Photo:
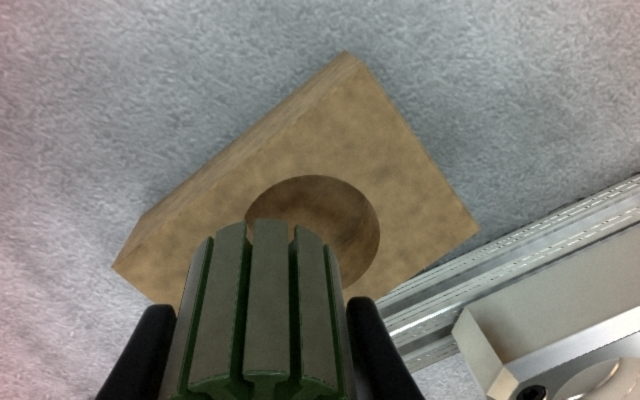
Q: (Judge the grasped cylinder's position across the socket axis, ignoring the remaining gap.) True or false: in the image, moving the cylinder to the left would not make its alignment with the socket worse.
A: False
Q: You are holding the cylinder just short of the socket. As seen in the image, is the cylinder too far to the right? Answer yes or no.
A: No
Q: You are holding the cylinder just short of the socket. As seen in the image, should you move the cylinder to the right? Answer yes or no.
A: Yes
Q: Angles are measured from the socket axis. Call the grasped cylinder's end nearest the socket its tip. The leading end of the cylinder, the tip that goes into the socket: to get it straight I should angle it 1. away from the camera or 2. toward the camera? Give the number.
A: 1
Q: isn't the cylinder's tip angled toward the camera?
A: yes
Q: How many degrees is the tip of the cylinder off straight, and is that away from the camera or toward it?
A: 11°, toward the camera
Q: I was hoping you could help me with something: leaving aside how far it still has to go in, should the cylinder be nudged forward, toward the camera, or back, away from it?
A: back
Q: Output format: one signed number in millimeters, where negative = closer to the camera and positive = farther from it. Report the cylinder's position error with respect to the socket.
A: -2.1
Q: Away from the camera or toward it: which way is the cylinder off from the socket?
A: toward
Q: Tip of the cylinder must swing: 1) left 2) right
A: 1
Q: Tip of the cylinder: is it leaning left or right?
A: Right.
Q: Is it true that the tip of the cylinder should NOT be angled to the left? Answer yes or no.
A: no
